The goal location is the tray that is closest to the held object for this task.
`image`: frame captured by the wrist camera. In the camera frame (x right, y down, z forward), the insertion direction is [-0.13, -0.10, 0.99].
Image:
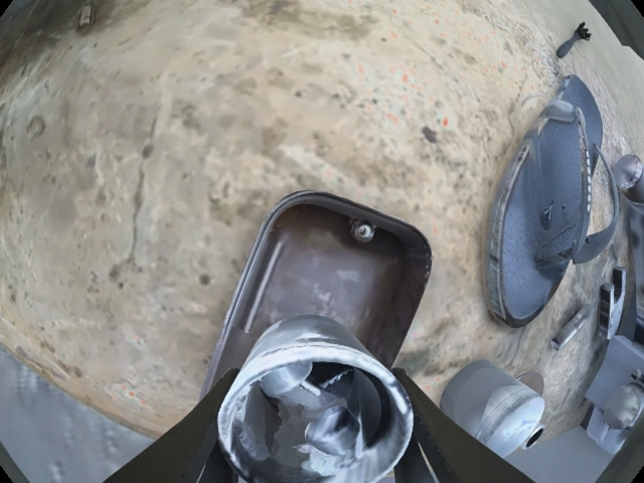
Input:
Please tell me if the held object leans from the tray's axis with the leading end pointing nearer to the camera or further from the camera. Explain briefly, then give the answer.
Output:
Leading end at x=305, y=369
50 mm back along its center line: x=299, y=425
If it were straight, that would be at x=317, y=444
The difference has a component of 18.5 px nearer to the camera
At about 1.94 px/mm, that's 18.5 / 1.94 = 9.5 mm
Its back end leans asin(9.5 / 50) = 11° that way, so its leading end points further from the camera
Answer: further
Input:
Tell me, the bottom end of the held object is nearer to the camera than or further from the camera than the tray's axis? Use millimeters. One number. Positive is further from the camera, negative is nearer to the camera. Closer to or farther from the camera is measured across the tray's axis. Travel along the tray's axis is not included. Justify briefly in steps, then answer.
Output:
Leading end at x=305, y=369, tray at x=304, y=362
Gap along the axis ≈ 6.7 mm
Pushed straight in, it lands at x=304, y=362
Its miss has a component of 0.3 px nearer to the camera
Scale that way ≈ 1.62 px/mm
Offset = 0.3 / 1.62 = 0.2 mm
Answer: -0.2
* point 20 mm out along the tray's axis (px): x=307, y=385
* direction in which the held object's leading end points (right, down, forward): [-0.02, 0.08, 1.00]
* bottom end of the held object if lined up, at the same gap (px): x=305, y=369
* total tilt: 12°
